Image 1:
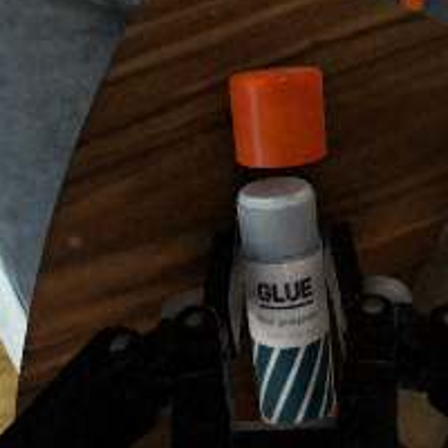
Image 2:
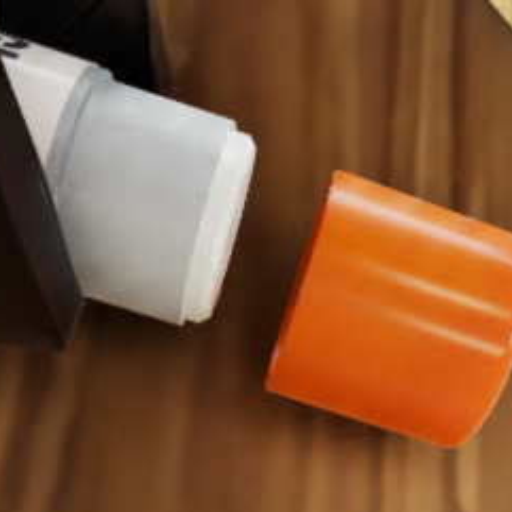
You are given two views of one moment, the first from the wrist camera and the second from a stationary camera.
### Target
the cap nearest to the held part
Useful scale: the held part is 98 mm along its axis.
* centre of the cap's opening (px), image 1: (281, 156)
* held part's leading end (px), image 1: (274, 186)
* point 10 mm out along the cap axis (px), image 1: (284, 187)
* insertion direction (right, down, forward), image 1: [-0.09, -0.95, -0.31]
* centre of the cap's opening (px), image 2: (298, 282)
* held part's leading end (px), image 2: (233, 234)
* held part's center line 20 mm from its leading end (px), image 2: (70, 183)
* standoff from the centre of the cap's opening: 9.2 mm
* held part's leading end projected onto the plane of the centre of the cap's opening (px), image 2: (305, 259)
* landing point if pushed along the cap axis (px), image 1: (271, 157)
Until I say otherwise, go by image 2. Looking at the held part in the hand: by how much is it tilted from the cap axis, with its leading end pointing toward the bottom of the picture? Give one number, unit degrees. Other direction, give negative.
-1
